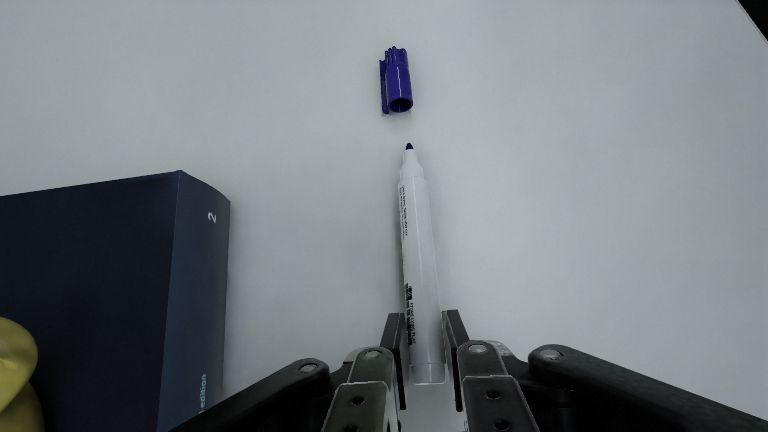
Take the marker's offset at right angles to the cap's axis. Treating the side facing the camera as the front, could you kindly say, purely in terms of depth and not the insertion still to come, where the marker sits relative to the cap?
In front of it
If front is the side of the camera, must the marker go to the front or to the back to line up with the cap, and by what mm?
To the back, 3.3 mm.
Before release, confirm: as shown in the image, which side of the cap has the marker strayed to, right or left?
Right
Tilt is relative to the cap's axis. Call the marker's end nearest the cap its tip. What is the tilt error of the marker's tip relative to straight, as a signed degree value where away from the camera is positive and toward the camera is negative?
+12°
